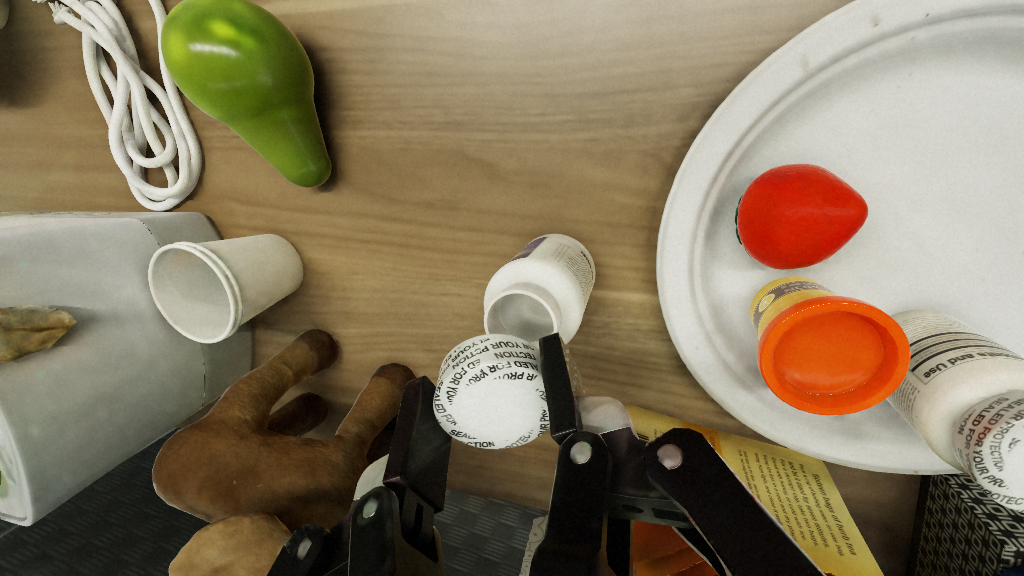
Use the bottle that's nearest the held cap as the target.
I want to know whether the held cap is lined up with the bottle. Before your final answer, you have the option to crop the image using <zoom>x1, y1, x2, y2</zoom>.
<zoom>390, 220, 630, 460</zoom>
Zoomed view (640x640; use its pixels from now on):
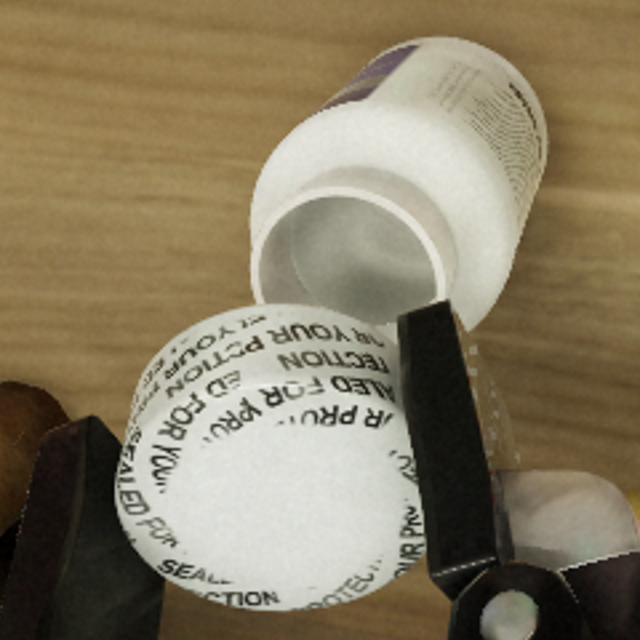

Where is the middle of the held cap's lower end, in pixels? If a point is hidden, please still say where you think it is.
[280, 411]

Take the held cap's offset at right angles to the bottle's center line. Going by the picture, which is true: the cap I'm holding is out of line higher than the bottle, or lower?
lower

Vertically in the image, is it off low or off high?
Low

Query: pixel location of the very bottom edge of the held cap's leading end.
[282, 512]

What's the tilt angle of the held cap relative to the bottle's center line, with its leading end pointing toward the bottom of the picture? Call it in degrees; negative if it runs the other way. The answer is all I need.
-14

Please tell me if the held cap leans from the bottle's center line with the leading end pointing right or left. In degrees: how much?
Left, 17°

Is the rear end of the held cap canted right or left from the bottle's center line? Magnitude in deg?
Right, 17°

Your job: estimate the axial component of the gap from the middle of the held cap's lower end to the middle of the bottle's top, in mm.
32.6 mm

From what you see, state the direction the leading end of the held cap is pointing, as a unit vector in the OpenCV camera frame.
[-0.02, -0.54, 0.84]

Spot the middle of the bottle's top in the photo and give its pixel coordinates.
[345, 283]

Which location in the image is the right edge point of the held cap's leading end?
[426, 401]

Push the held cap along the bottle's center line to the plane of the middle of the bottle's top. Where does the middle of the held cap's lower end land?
[345, 308]

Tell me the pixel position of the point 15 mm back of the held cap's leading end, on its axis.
[278, 499]

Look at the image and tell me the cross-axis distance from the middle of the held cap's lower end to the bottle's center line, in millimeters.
4.4 mm
